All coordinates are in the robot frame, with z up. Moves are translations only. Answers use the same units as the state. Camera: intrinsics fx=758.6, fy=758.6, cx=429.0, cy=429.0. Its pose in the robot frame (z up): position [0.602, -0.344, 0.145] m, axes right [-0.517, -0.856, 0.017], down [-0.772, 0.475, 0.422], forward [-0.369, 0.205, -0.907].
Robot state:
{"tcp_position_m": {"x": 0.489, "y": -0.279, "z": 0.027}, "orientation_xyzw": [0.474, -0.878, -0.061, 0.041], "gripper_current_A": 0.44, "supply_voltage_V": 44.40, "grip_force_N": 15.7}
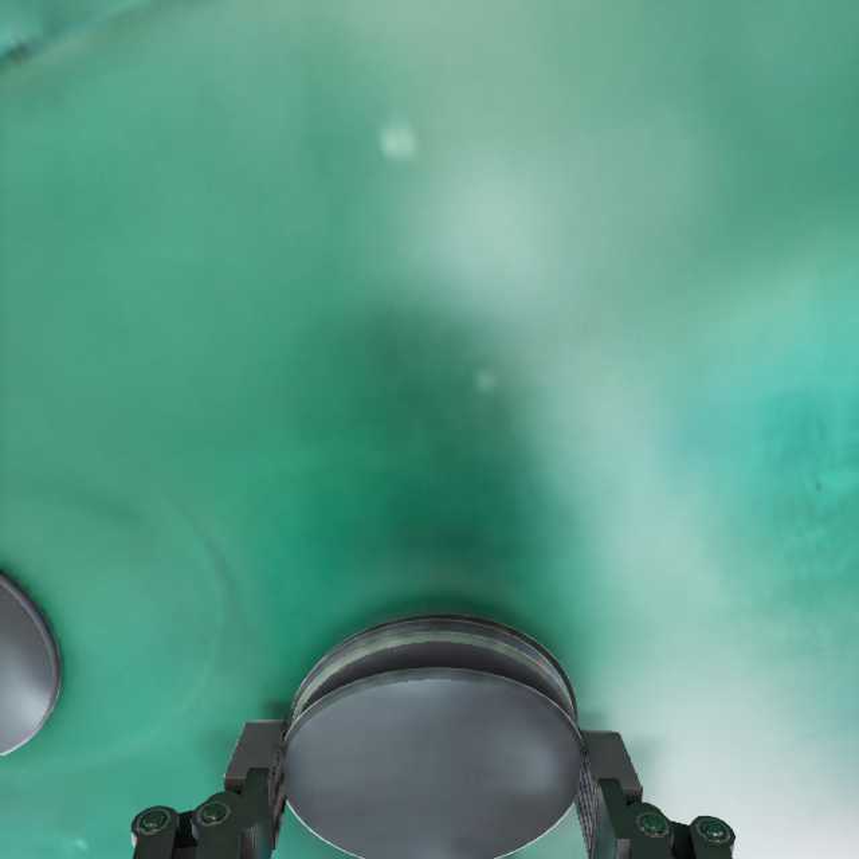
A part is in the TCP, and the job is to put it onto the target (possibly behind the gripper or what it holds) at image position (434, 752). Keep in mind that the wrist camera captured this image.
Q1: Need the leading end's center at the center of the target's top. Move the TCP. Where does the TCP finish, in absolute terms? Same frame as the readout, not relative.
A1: {"x": 0.486, "y": -0.278, "z": 0.020}
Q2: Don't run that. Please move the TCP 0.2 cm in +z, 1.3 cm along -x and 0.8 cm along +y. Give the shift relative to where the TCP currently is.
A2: {"x": -0.013, "y": 0.008, "z": 0.002}
